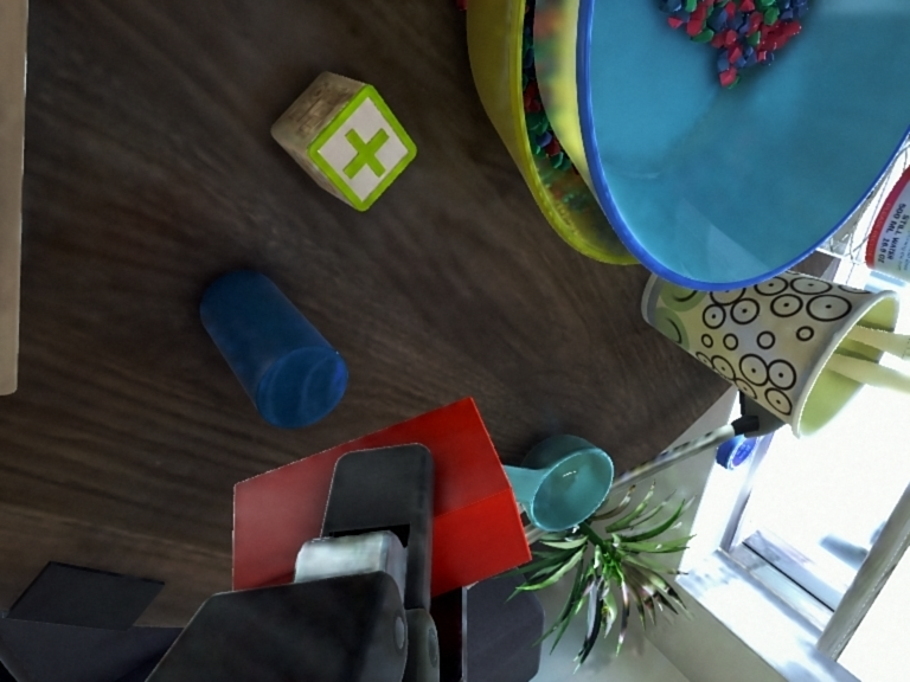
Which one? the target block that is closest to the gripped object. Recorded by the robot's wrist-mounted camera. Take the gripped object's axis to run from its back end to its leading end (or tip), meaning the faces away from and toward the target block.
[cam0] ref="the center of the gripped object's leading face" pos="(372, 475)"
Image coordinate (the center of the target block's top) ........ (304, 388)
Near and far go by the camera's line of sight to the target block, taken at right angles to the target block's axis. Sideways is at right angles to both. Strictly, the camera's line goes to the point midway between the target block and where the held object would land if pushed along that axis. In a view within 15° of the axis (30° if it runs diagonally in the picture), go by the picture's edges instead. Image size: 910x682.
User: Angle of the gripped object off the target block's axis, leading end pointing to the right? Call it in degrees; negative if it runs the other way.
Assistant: +19
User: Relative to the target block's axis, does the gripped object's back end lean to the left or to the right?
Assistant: Left
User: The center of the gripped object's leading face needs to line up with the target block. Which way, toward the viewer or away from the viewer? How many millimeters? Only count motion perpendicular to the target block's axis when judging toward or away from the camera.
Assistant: 0 mm
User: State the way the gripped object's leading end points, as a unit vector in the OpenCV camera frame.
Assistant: [-0.27, -0.57, 0.78]
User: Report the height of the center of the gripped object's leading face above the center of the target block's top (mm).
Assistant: 44 mm
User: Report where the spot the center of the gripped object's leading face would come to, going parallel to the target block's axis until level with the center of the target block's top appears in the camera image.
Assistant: (304, 388)
